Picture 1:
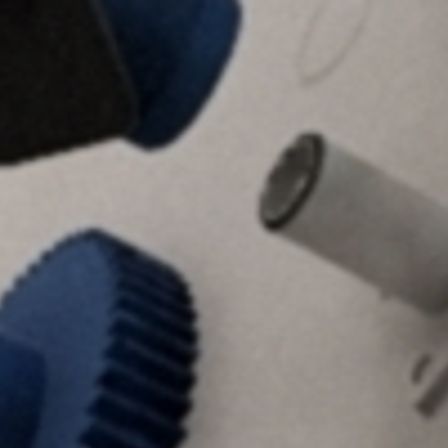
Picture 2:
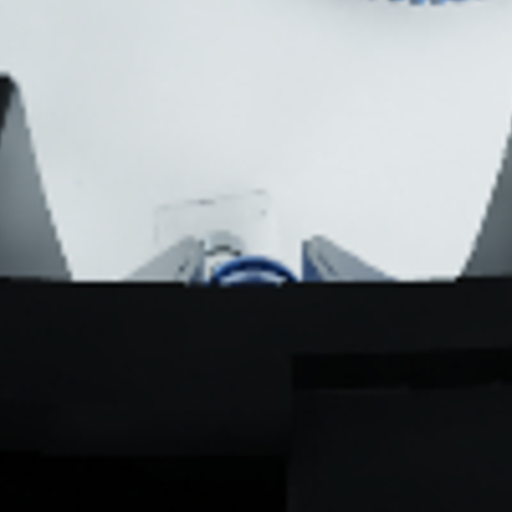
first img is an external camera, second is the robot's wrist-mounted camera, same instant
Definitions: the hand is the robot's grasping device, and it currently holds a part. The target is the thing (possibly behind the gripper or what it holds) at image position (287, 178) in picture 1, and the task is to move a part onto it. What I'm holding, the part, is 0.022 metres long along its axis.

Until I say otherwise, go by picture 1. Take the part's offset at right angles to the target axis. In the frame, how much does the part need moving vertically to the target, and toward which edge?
3.7 mm, toward the bottom edge

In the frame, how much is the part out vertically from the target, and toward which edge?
3.7 mm, toward the top edge

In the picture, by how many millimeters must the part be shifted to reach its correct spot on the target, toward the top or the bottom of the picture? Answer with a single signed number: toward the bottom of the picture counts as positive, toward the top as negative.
+3.7 mm

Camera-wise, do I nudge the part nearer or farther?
nearer
